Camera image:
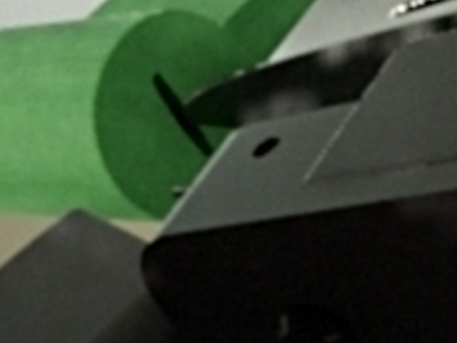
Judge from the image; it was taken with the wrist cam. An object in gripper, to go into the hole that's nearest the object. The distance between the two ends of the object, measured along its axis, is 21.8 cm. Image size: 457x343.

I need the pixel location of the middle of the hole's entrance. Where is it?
(182, 115)
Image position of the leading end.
(183, 117)
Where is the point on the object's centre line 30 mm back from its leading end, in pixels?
(313, 91)
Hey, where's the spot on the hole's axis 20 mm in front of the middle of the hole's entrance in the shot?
(257, 113)
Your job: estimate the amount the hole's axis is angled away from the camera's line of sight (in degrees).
37.0°
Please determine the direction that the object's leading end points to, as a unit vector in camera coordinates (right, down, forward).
[-0.74, 0.15, 0.65]
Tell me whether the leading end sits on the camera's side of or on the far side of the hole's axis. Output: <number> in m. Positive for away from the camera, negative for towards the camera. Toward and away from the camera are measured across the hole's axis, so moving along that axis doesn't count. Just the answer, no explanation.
-0.002
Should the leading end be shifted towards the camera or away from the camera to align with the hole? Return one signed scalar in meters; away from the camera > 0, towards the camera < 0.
0.002
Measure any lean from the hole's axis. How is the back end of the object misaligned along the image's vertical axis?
Tilted up
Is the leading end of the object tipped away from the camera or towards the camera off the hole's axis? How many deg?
towards, 5.6°
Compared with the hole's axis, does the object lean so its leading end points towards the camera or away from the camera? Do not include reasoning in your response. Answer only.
towards
